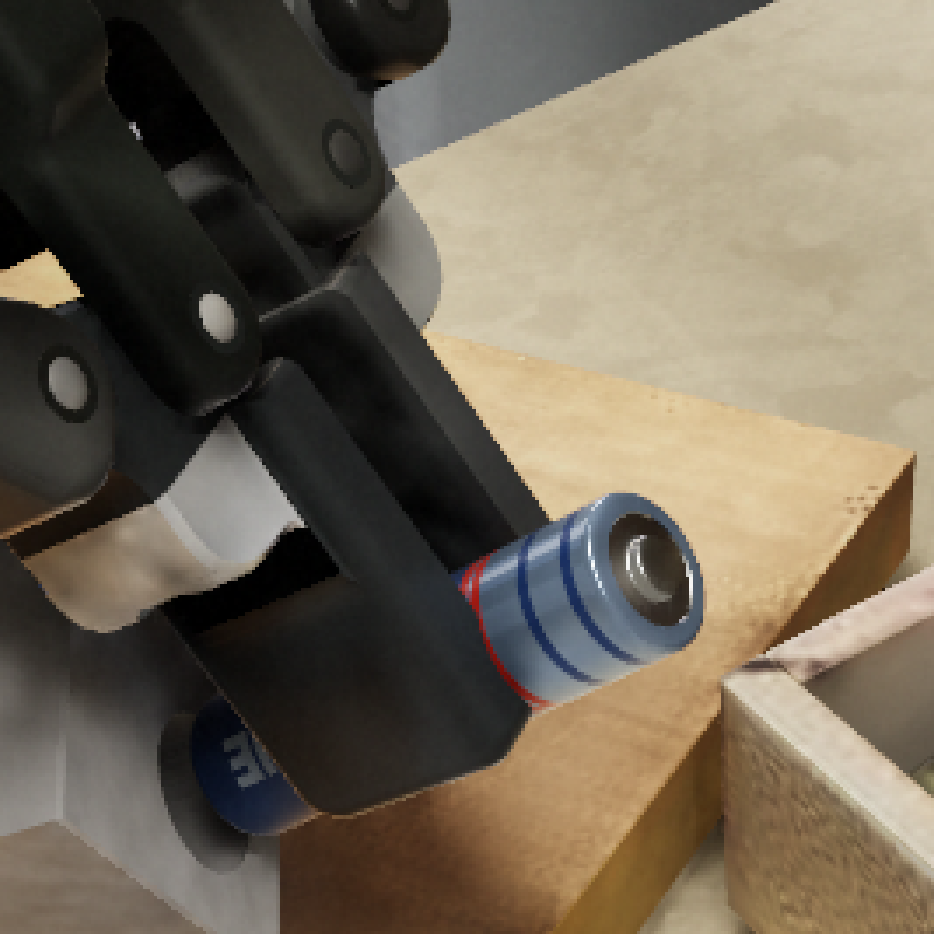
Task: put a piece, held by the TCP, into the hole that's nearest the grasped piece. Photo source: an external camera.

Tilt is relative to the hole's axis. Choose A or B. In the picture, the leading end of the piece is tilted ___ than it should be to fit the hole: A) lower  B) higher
A
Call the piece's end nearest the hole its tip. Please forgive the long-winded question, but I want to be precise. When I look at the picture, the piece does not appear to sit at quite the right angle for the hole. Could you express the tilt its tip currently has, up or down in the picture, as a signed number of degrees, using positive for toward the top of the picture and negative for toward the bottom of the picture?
-6°
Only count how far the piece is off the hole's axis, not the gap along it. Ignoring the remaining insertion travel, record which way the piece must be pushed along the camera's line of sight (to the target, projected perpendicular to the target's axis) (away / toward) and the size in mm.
Toward, 4.4 mm
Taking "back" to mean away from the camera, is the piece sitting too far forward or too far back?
too far back
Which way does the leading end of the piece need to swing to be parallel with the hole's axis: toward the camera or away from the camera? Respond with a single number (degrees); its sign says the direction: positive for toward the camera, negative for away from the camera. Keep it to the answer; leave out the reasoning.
16
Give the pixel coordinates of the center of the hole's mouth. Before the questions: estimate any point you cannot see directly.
(204, 793)
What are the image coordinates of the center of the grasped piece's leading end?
(244, 765)
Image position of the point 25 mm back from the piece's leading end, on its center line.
(437, 672)
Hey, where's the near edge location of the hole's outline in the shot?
(165, 805)
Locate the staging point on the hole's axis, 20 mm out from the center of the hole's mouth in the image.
(398, 730)
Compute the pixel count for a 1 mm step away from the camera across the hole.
5.3
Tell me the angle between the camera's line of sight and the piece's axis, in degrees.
47
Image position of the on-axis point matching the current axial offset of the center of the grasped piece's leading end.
(227, 785)
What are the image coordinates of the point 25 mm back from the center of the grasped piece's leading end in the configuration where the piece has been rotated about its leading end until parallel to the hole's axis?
(488, 686)
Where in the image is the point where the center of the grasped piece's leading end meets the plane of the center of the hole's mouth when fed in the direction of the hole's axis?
(222, 772)
